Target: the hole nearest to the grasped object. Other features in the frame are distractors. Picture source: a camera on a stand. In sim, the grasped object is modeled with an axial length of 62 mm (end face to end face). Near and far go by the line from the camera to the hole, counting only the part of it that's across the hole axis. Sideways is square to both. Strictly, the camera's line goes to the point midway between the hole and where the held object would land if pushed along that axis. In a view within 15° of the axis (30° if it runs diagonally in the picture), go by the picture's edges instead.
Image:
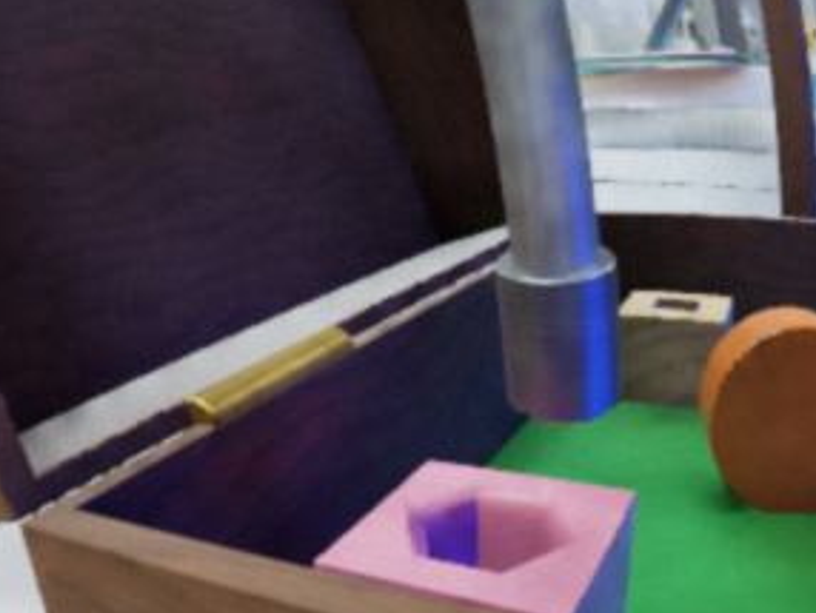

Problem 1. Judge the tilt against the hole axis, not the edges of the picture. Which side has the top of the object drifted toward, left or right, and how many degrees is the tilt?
Left, 1.8°
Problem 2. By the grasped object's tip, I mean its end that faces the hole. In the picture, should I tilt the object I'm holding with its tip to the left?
Yes
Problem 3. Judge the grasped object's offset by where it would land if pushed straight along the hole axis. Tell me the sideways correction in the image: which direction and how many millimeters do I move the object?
Left, 8 mm
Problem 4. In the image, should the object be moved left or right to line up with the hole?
Left
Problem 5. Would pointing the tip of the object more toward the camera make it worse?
No
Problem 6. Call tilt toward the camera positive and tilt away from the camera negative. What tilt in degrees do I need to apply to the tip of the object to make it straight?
+9.0°
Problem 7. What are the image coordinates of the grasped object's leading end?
[564, 396]
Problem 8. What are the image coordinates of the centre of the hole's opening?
[487, 524]
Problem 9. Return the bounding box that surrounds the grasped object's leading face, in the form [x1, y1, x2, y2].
[508, 370, 620, 426]
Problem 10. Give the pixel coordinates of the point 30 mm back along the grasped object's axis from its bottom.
[530, 80]
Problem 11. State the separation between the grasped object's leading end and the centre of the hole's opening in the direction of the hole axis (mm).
12 mm
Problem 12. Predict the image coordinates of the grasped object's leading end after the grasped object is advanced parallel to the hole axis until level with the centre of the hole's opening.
[563, 509]
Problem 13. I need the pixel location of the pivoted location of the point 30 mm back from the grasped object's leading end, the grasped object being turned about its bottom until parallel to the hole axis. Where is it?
[538, 78]
